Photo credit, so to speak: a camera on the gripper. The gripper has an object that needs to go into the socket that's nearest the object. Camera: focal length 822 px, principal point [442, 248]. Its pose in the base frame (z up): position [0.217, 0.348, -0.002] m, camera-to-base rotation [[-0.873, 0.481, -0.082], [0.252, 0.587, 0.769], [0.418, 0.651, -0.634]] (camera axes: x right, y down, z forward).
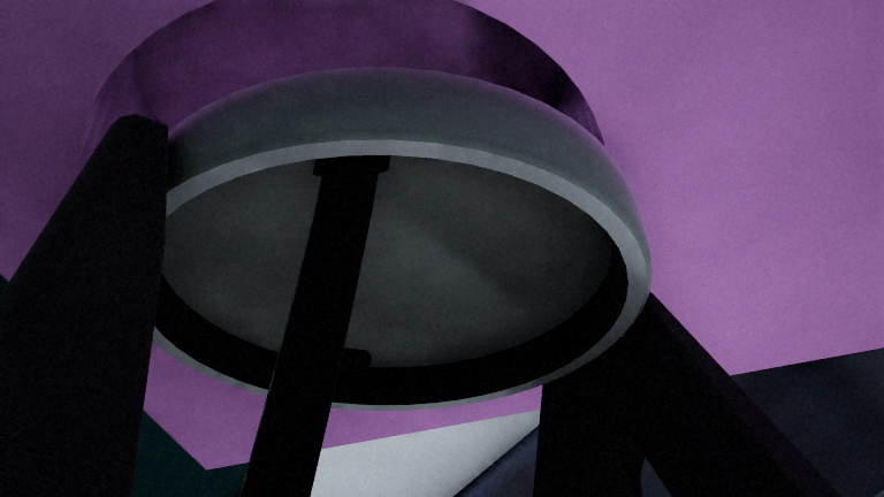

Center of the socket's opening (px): [351, 213]
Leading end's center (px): [387, 230]
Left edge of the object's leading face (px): [147, 223]
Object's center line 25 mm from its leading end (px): [382, 482]
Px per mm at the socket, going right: 9.6
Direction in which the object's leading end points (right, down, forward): [-0.02, -0.83, 0.56]
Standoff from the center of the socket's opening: 0.56 cm
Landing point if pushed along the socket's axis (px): [387, 190]
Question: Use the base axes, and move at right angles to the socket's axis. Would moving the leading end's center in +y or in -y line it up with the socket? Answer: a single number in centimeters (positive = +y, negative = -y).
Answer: 0.20
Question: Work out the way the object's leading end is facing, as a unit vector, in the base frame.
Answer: [-0.43, -0.07, -0.90]
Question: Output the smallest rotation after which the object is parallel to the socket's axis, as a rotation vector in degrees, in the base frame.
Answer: [7, -4, -3]
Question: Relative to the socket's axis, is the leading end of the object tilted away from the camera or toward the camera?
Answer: Toward
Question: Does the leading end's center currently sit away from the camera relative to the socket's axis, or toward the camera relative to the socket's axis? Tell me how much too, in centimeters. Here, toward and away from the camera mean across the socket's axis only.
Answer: Toward, 0.34 cm
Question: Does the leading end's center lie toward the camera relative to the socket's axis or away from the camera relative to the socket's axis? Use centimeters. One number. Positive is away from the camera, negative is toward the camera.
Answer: -0.34
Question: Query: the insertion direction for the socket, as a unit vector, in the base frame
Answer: [-0.37, 0.07, -0.93]
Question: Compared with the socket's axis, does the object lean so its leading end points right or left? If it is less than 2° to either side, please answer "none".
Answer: none
